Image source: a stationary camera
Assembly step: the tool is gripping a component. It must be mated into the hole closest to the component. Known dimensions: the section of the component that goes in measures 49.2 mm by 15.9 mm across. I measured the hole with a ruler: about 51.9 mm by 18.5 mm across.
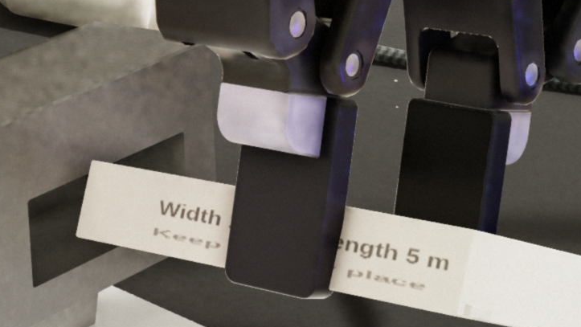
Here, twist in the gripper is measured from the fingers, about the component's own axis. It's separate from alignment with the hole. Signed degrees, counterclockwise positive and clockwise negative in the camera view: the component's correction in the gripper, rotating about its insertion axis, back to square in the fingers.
7°
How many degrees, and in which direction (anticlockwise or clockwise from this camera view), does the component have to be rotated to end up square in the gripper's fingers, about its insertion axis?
7°, anticlockwise
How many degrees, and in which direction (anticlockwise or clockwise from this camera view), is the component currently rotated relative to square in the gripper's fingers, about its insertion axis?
7°, clockwise
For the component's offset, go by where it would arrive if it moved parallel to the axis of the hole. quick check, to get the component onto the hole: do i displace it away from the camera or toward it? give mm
toward the camera, 8.7 mm
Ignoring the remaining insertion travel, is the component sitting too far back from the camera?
Yes.
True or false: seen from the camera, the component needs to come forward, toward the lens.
True
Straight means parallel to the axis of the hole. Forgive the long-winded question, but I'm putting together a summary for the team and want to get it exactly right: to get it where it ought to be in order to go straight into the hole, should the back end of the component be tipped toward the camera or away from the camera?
Away
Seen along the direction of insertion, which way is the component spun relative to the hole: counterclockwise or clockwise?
It's spun clockwise.
